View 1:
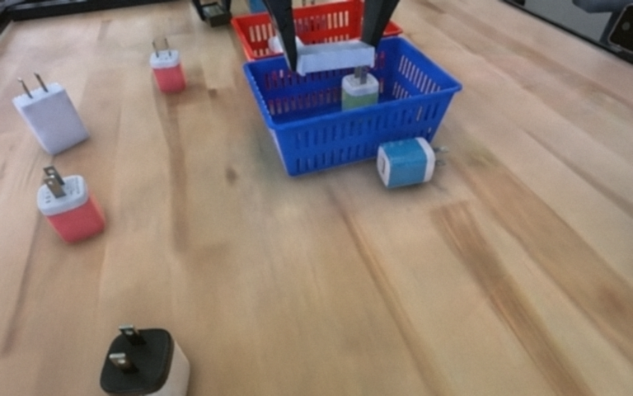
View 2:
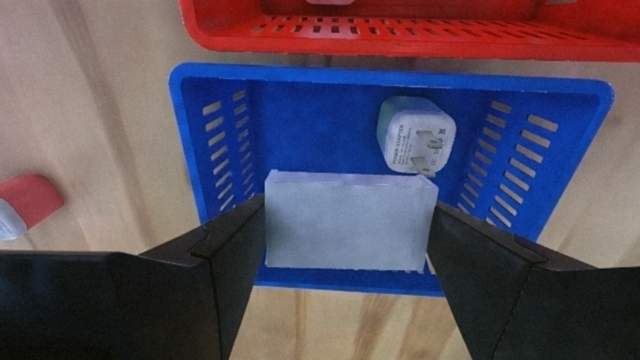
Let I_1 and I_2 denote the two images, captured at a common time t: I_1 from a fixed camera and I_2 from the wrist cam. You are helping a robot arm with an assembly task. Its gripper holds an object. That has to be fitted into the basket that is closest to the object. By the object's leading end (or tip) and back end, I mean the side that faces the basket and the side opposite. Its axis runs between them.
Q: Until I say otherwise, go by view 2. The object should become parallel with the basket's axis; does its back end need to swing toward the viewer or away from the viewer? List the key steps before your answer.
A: If it were straight, the object would be seen about 36° from end-on
It's seen about 26° from end-on
Its back end leans 36 - 26 = 10° toward the viewer, so its leading end points away from the viewer
Answer: away
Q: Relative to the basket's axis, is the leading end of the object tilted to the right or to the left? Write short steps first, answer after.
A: Leading end at [344, 211]
10 mm back along its center line: [347, 223]
If it were straight, that would be at [345, 227]
The difference has a component of 2.6 px to the right
At about 2.73 px/mm, that's 2.6 / 2.73 = 1.0 mm
Its back end leans asin(1.0 / 10) = 6° that way, so its leading end points to the left
Answer: left
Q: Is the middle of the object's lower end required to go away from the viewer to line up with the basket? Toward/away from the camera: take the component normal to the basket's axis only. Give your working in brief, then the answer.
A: View 2: leading end at [344, 211], basket at [369, 207]
View 1: leading end at [331, 66], basket at [345, 74]
Let g be the gap along the axis, d the offset away from view 2's camera, and s the offset to the right in view 2
s ≈ -10.4 mm
In view 2 it looks -0.3 mm out along the axis: 0.59 g + 0.81 d + 0.06 s = -0.3
In view 1 it looks 5.8 mm out along the axis: 0.89 g - 0.37 d + 0.25 s = 5.8
Solving: g = 7.4 mm, d = -5.0 mm
Answer: yes
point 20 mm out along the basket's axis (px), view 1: [346, 49]
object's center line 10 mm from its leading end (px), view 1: [331, 53]
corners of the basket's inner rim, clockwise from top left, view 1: [246, 63], [398, 37], [459, 86], [273, 125]
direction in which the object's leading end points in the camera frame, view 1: [0.04, 0.84, 0.54]
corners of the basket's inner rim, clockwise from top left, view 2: [176, 75], [607, 93], [498, 296], [220, 279]
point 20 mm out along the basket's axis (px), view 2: [375, 239]
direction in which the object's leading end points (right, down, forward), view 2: [-0.02, -0.32, 0.95]
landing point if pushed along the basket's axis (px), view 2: [344, 201]
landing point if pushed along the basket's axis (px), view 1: [331, 75]
